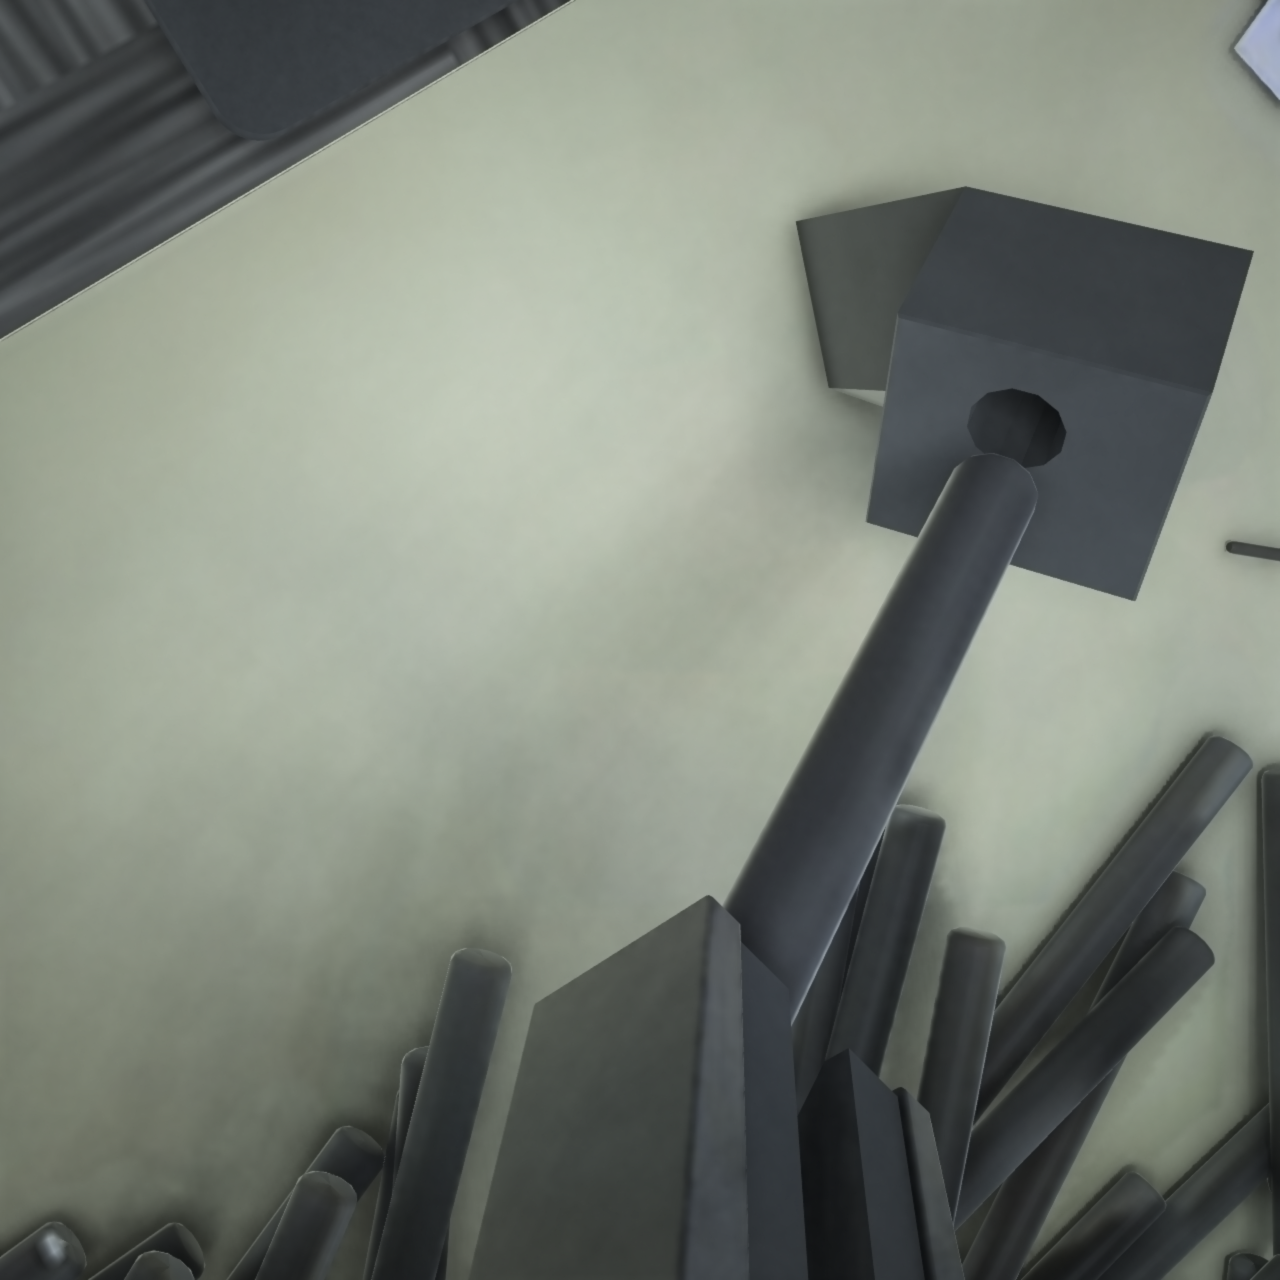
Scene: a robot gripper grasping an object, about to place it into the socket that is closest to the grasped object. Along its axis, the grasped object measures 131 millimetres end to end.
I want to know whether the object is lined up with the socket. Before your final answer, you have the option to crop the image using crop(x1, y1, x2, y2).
crop(710, 190, 1220, 700)
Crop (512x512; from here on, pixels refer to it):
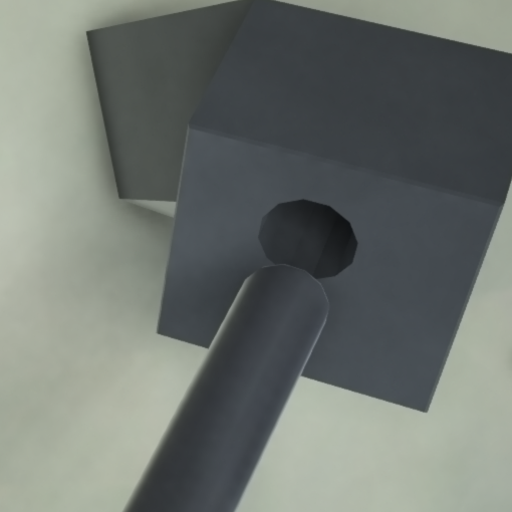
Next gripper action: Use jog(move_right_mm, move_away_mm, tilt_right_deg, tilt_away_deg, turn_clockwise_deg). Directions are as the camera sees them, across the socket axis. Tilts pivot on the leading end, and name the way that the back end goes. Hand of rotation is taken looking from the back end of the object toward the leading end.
jog(-0.5, 5.9, 3, -2, 0)
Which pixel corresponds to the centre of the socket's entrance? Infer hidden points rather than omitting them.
(307, 240)
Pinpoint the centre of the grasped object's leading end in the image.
(289, 293)
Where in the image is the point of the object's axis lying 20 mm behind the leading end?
(234, 401)
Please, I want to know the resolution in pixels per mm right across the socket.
7.5
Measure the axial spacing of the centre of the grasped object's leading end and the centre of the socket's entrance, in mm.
17.6
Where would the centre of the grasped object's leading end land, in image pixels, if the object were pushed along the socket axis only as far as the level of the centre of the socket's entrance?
(324, 209)
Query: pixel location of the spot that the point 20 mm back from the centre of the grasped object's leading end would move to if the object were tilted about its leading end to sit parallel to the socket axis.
(244, 400)
